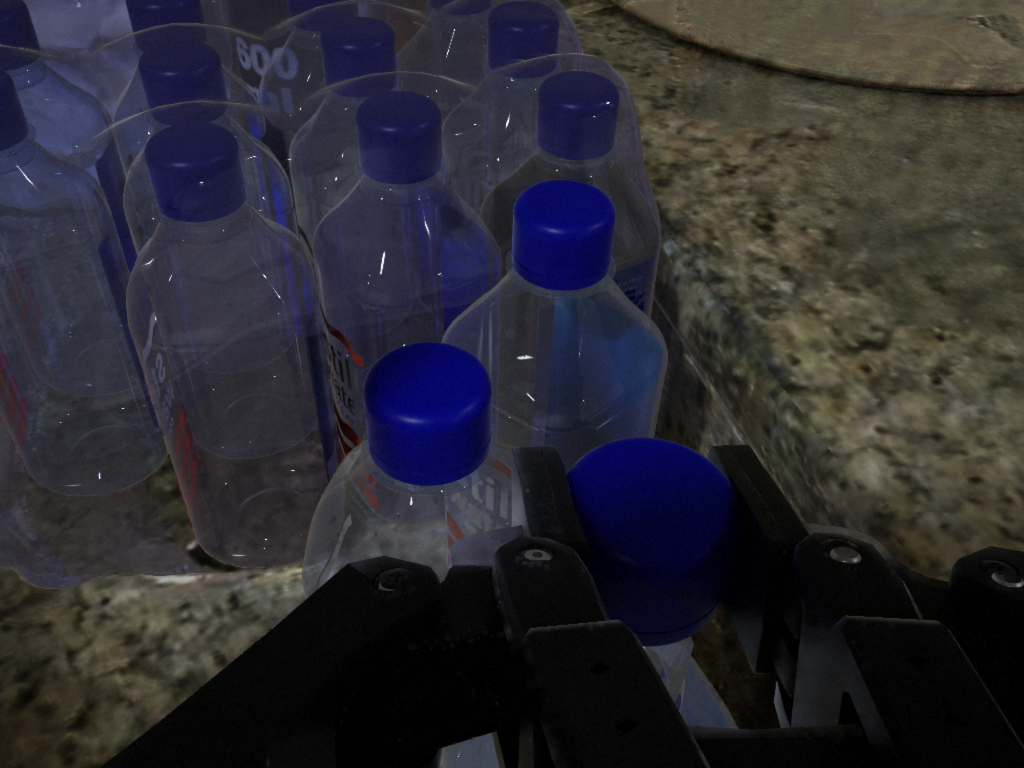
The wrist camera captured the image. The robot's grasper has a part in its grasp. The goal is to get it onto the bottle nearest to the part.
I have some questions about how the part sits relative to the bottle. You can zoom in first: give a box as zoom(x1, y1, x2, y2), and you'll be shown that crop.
zoom(430, 390, 790, 750)
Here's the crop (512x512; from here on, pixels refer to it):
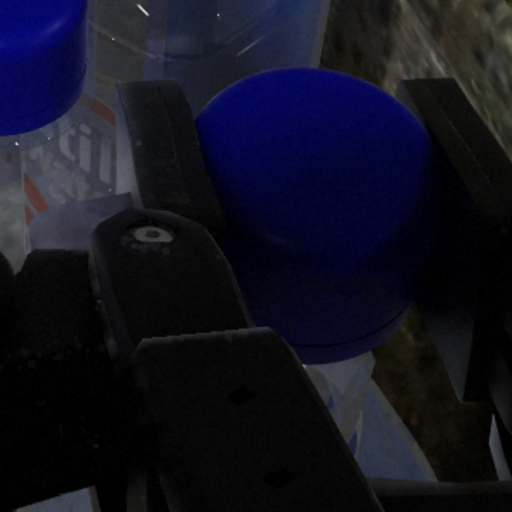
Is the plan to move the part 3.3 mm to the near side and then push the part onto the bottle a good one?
Yes. It's already straight, so go ahead.
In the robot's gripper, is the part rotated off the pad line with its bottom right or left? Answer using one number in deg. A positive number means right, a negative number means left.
1
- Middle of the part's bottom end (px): (294, 259)
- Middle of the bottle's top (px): (278, 343)
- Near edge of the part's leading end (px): (274, 362)
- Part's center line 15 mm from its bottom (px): (310, 180)
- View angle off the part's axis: 37°
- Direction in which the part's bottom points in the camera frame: [-0.03, 0.73, 0.68]
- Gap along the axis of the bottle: 13.3 mm
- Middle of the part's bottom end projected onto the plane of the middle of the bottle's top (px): (282, 322)
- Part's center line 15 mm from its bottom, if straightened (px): (309, 179)
